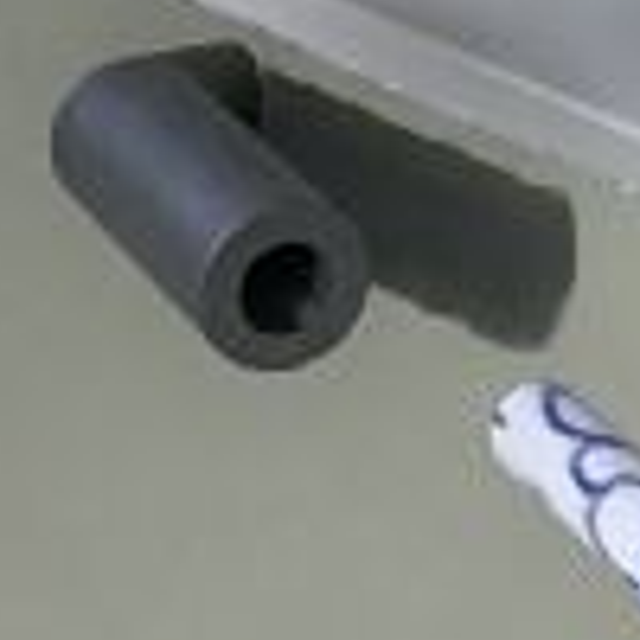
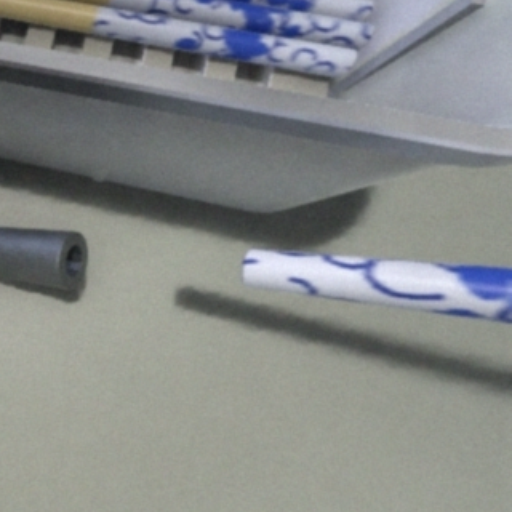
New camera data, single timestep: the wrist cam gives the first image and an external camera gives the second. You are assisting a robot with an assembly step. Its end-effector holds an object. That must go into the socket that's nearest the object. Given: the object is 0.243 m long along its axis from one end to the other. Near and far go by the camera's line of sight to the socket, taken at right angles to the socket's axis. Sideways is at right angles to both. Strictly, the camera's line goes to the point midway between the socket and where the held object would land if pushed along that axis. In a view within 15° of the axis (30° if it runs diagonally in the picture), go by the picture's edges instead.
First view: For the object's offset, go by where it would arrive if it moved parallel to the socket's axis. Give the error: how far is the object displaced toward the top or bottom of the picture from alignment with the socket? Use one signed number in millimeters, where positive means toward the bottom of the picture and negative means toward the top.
-5.4 mm
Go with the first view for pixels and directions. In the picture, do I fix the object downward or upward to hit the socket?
Fix it downward in the picture.
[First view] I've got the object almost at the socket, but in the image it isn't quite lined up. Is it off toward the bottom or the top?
top
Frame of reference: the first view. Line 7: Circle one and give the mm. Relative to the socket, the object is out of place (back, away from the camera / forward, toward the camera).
Back, away from the camera, 1.6 mm
